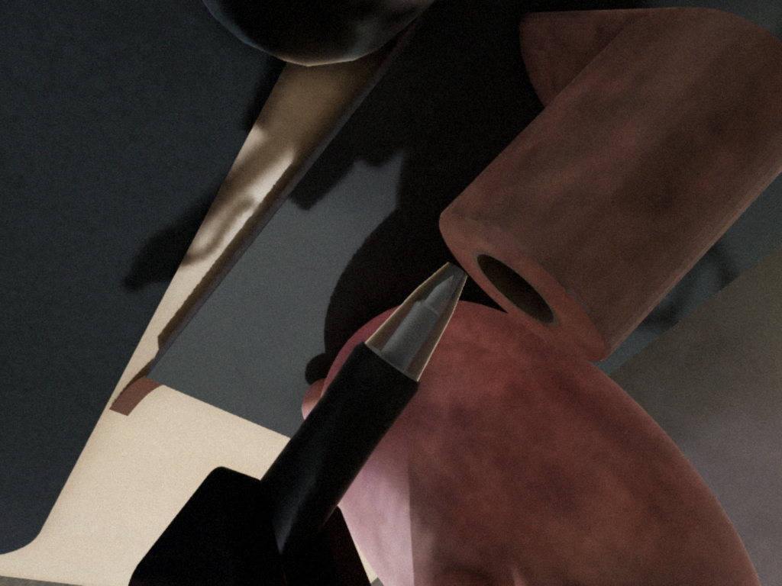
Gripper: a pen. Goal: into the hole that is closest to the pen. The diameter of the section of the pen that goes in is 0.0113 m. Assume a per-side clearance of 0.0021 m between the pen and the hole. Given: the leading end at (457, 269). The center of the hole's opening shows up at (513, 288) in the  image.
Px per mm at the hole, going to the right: 6.4
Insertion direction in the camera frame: [0.70, -0.71, 0.06]
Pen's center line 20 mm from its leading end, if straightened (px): (363, 365)
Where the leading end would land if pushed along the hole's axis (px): (479, 246)
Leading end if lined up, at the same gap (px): (492, 310)

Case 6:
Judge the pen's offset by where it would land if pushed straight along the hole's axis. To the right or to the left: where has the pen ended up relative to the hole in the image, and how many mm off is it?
To the left, 8.3 mm

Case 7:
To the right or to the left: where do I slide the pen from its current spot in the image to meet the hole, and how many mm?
To the right, 8.3 mm

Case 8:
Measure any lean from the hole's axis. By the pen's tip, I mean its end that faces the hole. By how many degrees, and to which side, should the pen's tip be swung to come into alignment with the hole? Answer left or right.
9 degrees, right

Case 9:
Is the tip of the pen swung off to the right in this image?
No.

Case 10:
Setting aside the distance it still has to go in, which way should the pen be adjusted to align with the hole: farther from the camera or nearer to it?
Farther

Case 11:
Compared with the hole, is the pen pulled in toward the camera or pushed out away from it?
Pulled in
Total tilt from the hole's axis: 9°
